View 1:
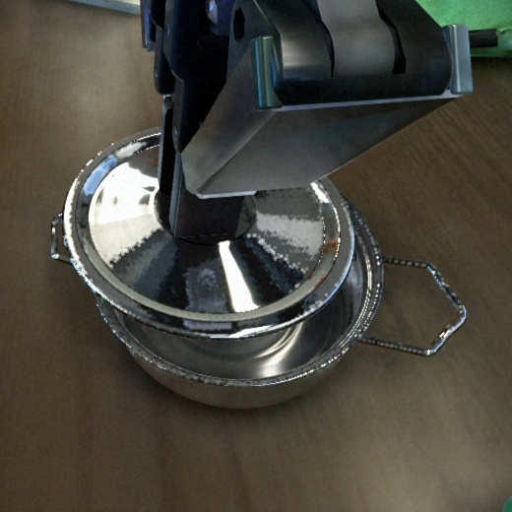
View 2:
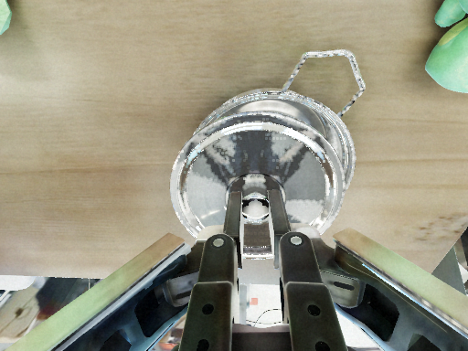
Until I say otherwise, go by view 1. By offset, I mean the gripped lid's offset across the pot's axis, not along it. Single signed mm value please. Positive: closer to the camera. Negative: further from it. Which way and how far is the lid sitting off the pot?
-6.3
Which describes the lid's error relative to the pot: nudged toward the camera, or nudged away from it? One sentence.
It's nudged away from the camera.
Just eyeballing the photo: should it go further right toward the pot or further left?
It should go further right.
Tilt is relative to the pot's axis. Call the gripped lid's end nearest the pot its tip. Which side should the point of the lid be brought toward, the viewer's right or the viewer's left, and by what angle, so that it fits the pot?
The viewer's right, 7°
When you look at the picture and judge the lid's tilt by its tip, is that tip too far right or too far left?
The tip is too far left.
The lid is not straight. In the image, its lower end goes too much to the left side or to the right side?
left
